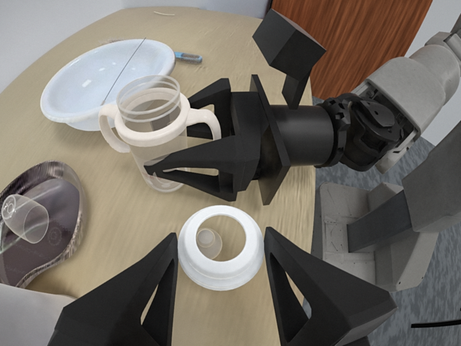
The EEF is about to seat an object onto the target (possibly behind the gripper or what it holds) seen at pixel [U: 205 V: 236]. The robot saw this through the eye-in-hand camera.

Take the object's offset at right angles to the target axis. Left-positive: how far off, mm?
-9 mm
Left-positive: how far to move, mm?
9 mm
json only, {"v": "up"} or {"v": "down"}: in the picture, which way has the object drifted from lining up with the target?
{"v": "down"}
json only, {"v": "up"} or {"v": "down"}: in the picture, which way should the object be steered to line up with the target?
{"v": "up"}
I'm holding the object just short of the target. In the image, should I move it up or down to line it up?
up
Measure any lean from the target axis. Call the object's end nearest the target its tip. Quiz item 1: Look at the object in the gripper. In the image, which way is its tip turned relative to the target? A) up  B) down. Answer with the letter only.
B
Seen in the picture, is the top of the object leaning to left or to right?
left
